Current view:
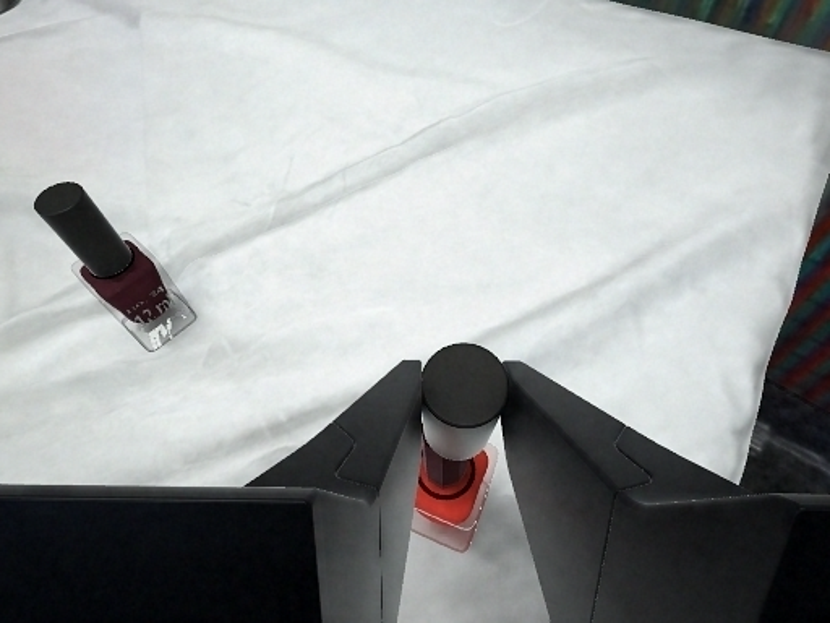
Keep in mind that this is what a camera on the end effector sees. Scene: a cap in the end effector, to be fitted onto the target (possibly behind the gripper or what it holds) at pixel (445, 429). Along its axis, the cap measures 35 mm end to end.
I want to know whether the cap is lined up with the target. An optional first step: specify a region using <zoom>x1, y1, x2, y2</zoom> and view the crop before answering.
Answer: <zoom>350, 310, 540, 500</zoom>
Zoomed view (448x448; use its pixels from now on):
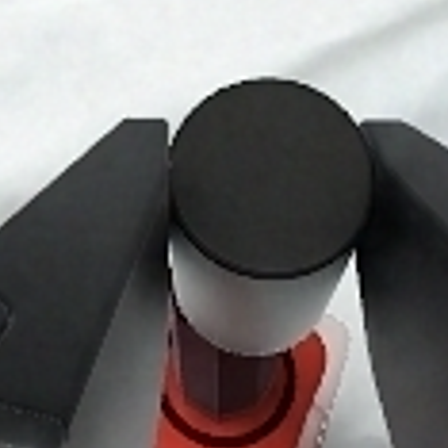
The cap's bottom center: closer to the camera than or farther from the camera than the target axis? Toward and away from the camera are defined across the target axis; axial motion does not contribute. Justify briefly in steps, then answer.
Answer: Bottom at (252,273), target at (225,283)
Gap along the axis ≈ 1.4 mm
Pushed straight on, it lands at (252,278)
Its miss has a component of 5.9 px farther from the camera
Scale that way ≈ 8.98 px/mm
Offset = 5.9 / 8.98 = 0.7 mm
Answer: Farther
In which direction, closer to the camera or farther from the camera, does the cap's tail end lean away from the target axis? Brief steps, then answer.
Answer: If it were straight, the cap would be seen about 22° from end-on
It's seen about 13° from end-on
Its tail end leans 22 - 13 = 9° closer to the camera, so its bottom points farther from the camera
Answer: Closer
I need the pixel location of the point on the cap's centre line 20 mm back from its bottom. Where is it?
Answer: (261,222)
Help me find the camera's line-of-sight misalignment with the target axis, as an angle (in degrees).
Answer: 21
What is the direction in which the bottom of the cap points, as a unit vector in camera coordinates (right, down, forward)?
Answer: [0.03, 0.43, 0.90]
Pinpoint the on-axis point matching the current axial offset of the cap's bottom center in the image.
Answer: (225,278)
